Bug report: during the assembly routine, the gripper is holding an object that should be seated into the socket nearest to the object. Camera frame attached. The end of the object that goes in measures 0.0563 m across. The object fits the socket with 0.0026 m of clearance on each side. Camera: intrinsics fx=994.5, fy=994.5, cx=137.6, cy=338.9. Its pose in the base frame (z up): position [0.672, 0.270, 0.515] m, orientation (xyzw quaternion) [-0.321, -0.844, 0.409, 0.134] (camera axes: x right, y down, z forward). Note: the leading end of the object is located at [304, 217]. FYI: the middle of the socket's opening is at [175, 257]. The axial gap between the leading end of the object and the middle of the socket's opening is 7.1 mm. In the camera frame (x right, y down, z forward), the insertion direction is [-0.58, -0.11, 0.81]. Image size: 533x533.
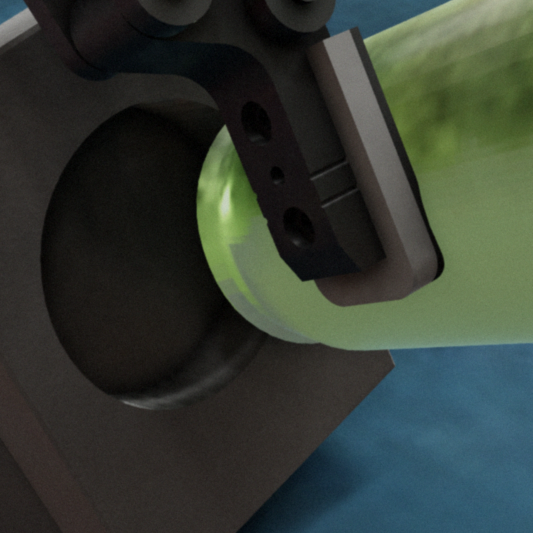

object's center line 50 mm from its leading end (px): [490, 175]
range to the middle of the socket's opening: 19.8 cm
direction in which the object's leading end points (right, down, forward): [-0.46, 0.03, 0.89]
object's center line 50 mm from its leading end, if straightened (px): [518, 221]
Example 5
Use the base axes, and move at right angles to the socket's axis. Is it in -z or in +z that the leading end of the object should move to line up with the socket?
+z
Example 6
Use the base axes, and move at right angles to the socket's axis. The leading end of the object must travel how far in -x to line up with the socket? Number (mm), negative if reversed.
-29.1
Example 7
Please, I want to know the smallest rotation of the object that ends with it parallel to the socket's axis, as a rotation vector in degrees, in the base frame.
[-11, -2, 4]
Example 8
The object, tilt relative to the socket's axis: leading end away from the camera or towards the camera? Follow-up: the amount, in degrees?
away, 8 degrees
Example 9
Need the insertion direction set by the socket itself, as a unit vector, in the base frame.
[0.00, -0.92, -0.40]
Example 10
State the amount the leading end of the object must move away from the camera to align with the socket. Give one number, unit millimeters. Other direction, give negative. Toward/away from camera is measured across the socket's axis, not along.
-27.7
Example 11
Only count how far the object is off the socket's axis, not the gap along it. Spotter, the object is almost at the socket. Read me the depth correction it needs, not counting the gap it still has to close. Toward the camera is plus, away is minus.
+27.7 mm
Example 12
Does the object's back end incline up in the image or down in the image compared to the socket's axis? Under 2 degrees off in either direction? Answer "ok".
up
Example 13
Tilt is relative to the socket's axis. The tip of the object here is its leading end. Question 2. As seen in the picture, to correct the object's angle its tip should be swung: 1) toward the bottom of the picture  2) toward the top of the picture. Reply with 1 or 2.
2
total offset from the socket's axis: 29.2 mm
